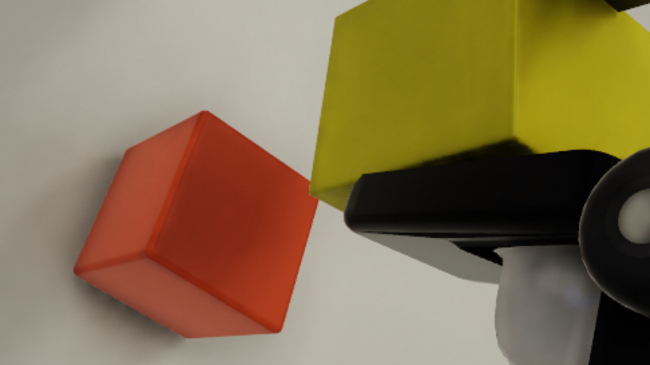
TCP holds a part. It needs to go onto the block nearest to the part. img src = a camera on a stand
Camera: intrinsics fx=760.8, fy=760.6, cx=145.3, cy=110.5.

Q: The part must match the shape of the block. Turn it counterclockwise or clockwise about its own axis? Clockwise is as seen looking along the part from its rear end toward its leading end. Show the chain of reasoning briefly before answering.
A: Across its leading end, its midline runs from (385, 236) to (403, 61)
Matched to the block, that would run from (375, 230) to (411, 68)
So it's rolled about 8° counterclockwise
Final answer: Clockwise

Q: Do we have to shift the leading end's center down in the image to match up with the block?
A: Yes

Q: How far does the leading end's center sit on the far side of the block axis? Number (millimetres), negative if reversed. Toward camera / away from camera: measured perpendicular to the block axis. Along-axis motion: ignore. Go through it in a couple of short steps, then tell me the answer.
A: Leading end at (395, 144), block at (244, 217)
Gap along the axis ≈ 30.4 mm
Pushed straight on, it lands at (266, 186)
Its miss has a component of 30.4 px away from the camera
Scale that way ≈ 4.34 px/mm
Offset = 30.4 / 4.34 = 7.0 mm
Final answer: 7.0

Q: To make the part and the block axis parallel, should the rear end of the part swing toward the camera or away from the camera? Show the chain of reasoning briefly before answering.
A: Leading end at (395, 144)
20 mm back along its center line: (519, 105)
If it were straight, that would be at (516, 104)
The difference has a component of 2.8 px away from the camera
At about 4.48 px/mm, that's 2.8 / 4.48 = 0.6 mm
Its rear end leans asin(0.6 / 20) = 2° that way, so its leading end points toward the camera
Final answer: Toward

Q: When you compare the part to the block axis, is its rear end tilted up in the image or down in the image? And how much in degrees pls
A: Down, 1°
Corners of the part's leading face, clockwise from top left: (333, 15), (466, 103), (457, 274), (306, 194)
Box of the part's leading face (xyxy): [306, 15, 466, 274]
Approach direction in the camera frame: [-0.50, 0.29, 0.82]
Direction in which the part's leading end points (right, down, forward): [-0.53, 0.28, 0.80]
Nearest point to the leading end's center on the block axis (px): (373, 180)
